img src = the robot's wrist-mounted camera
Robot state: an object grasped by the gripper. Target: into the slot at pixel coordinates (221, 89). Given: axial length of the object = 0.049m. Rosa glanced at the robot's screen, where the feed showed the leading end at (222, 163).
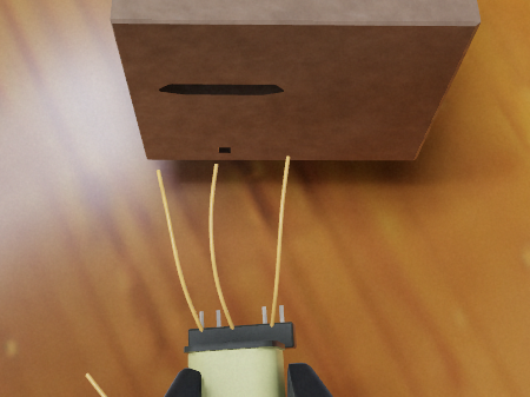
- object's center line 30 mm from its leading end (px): (230, 349)
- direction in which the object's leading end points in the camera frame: [-0.06, -0.95, 0.30]
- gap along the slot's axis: 20.9 mm
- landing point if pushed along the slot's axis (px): (224, 59)
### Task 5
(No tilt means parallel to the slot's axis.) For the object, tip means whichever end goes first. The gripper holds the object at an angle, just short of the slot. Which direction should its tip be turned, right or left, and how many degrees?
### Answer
Right, 3 degrees
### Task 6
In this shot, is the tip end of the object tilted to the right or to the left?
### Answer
It's tilted to the left.
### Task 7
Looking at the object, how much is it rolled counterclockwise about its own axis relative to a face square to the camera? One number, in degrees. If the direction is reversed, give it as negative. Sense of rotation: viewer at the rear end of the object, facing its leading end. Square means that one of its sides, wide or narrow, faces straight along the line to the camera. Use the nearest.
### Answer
11
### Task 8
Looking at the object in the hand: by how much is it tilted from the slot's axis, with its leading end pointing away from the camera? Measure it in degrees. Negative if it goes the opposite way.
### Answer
-9
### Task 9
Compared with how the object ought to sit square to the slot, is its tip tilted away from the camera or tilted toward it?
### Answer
Toward it
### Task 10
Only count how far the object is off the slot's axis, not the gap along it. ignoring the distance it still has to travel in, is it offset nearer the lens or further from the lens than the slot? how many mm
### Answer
nearer the lens, 9.9 mm
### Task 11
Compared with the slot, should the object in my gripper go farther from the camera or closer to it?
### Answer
It should go farther from the camera.
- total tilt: 10 deg
